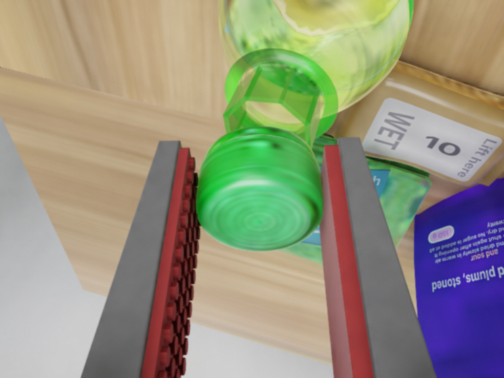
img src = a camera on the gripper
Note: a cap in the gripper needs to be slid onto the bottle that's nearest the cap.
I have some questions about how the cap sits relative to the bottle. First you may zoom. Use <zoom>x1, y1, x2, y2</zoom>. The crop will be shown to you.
<zoom>200, 70, 400, 270</zoom>
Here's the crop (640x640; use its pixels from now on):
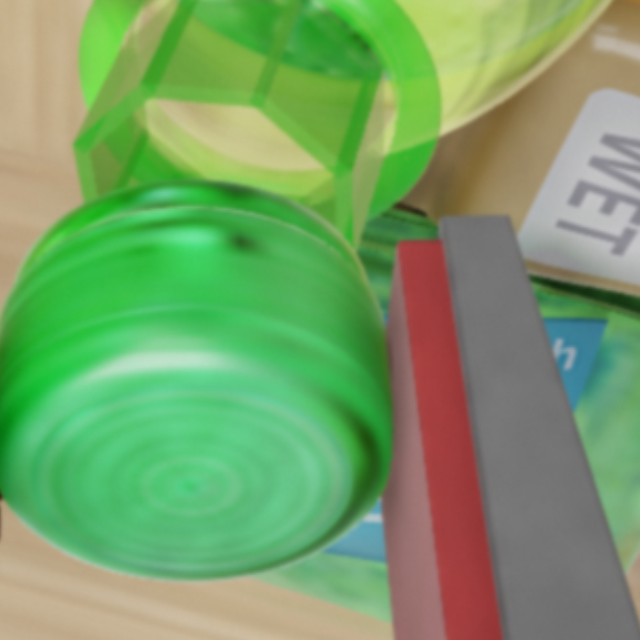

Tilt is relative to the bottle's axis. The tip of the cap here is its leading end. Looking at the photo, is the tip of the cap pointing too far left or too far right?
It's pointing too far left.

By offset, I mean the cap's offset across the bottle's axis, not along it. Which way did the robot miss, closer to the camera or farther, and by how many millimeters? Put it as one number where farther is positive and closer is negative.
+3 mm

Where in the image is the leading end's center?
[190, 309]

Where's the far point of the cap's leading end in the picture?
[150, 418]

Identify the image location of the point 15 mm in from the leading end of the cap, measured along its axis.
[190, 462]

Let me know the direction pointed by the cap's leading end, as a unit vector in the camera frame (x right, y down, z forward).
[0.01, -0.76, 0.64]

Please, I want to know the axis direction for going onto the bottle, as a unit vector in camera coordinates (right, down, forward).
[0.28, -0.73, 0.63]

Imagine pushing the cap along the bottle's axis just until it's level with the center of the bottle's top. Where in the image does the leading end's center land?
[219, 233]

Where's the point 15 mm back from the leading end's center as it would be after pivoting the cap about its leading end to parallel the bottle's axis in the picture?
[135, 455]

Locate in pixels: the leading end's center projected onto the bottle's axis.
[183, 279]

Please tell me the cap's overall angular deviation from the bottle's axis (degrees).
15 degrees
